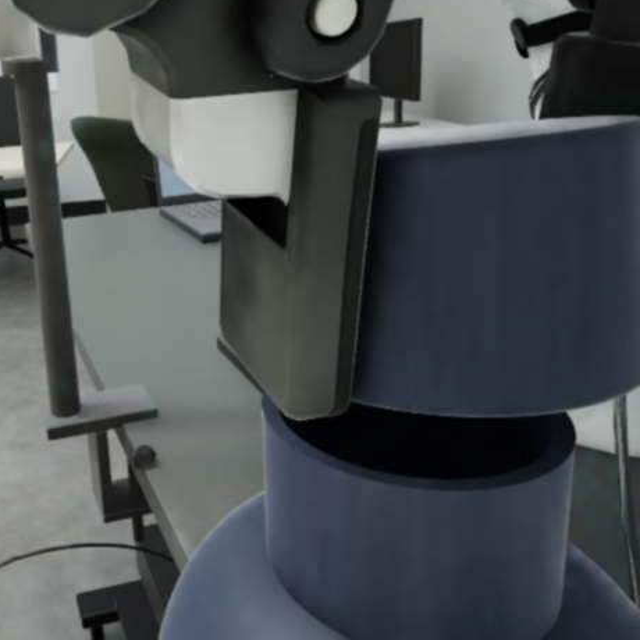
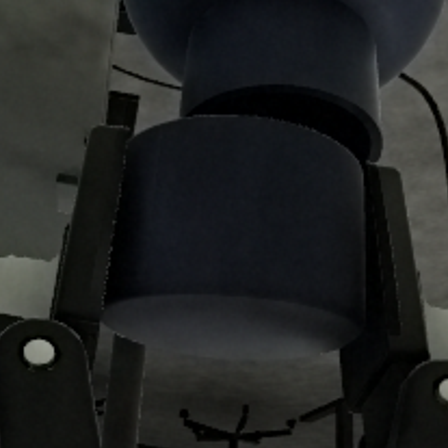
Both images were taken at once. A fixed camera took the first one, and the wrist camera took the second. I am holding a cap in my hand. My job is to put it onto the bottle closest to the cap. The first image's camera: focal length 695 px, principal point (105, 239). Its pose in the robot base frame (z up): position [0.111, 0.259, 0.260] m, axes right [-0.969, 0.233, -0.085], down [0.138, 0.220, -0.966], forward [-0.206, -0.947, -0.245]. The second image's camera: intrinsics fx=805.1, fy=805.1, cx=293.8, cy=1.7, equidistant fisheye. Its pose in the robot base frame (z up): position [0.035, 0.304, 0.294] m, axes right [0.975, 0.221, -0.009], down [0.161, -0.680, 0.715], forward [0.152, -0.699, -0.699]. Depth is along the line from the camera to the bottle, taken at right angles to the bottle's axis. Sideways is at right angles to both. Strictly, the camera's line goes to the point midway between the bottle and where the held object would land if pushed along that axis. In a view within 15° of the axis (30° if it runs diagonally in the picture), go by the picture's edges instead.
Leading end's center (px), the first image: (448, 353)
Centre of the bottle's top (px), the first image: (406, 405)
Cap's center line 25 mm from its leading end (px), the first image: (438, 160)
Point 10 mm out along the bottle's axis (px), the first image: (407, 333)
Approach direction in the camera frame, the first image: [0.09, 0.97, 0.24]
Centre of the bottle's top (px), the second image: (279, 148)
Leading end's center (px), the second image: (239, 173)
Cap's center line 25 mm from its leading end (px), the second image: (231, 313)
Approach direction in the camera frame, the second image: [0.01, -0.72, 0.70]
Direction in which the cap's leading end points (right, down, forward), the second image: [0.02, -0.79, 0.62]
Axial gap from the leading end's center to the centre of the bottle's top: 6 mm
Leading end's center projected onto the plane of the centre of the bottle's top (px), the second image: (241, 145)
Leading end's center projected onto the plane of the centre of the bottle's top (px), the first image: (446, 393)
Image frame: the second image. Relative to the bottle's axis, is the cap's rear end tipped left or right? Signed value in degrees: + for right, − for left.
0
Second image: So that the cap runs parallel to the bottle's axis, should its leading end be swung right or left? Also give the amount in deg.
0°
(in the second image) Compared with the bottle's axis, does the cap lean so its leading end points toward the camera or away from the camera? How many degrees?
Toward, 6°
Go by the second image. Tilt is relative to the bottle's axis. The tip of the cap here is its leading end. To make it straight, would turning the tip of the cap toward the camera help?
No
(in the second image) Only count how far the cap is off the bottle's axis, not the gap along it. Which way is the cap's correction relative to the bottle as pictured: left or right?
Right
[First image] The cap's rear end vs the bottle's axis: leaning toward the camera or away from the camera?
Away
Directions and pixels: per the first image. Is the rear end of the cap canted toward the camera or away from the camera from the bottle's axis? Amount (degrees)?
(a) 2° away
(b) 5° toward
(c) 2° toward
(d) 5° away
d
